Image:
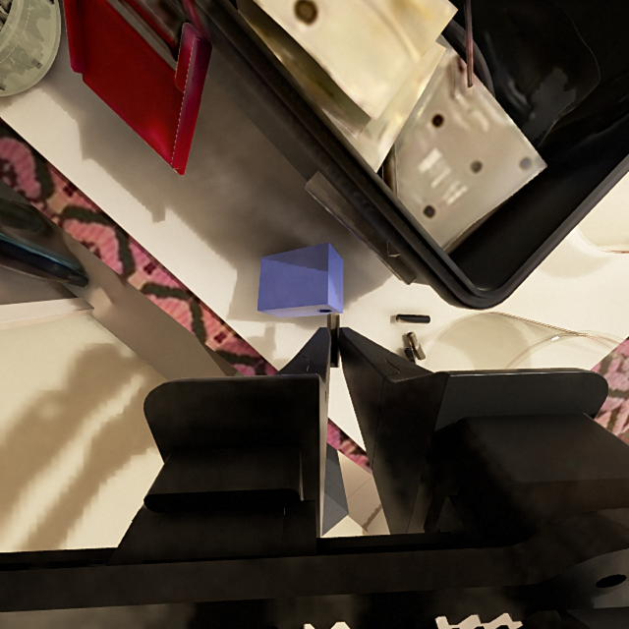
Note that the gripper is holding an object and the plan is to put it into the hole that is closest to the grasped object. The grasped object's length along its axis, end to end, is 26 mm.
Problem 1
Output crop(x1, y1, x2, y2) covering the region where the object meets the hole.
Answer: crop(280, 280, 380, 380)
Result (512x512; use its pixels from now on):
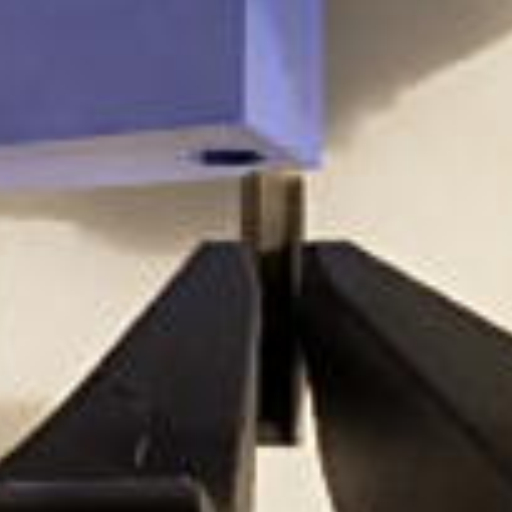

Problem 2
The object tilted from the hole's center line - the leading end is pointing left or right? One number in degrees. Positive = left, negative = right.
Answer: 0

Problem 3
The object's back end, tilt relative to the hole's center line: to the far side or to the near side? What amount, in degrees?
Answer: 2° to the far side

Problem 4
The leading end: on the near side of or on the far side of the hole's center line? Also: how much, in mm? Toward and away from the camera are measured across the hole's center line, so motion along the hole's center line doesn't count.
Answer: Unclear from this view: probably between 13 mm to the near side and 3 mm to the near side. I'd look again from closer, or from another side.

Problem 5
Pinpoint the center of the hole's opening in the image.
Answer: (226, 157)

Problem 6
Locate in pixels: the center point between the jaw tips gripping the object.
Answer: (263, 293)

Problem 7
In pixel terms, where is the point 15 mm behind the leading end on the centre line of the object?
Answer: (272, 328)

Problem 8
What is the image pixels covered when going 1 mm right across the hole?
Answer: 9.8

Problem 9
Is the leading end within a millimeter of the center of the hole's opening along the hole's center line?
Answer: no

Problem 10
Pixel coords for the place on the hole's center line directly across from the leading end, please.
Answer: (225, 183)

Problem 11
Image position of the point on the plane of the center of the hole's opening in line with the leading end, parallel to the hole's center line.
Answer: (272, 148)
